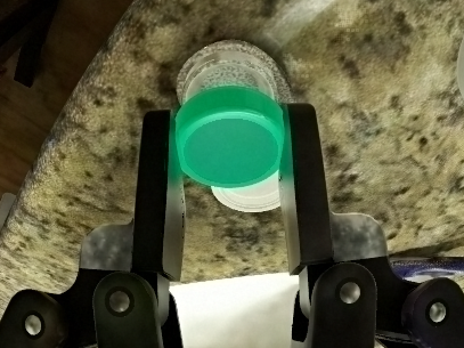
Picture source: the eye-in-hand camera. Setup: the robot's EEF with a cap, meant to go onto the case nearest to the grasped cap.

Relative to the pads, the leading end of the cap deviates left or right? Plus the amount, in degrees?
0 degrees

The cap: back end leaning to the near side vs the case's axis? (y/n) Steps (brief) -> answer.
Leading end at (230, 131)
10 mm back along its center line: (231, 158)
If it were straight, that would be at (230, 156)
The difference has a component of 1.8 px to the far side
At about 2.86 px/mm, that's 1.8 / 2.86 = 0.6 mm
Its back end leans asin(0.6 / 10) = 3° that way, so its leading end points to the near side
Answer: No

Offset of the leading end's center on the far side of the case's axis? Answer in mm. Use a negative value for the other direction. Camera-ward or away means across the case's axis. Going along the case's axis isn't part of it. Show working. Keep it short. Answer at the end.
Leading end at (230, 131), case at (230, 102)
Gap along the axis ≈ 7.9 mm
Pushed straight on, it lands at (230, 114)
Its miss has a component of 11.6 px to the far side
Scale that way ≈ 2.82 px/mm
Offset = 11.6 / 2.82 = 4.1 mm
Answer: 4.1

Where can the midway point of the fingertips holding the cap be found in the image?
(230, 126)

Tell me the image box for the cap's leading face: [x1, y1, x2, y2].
[173, 85, 286, 168]

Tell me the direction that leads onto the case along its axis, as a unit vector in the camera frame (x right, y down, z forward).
[0.02, -0.65, 0.76]

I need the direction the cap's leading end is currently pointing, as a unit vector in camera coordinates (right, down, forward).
[0.00, -0.70, 0.71]
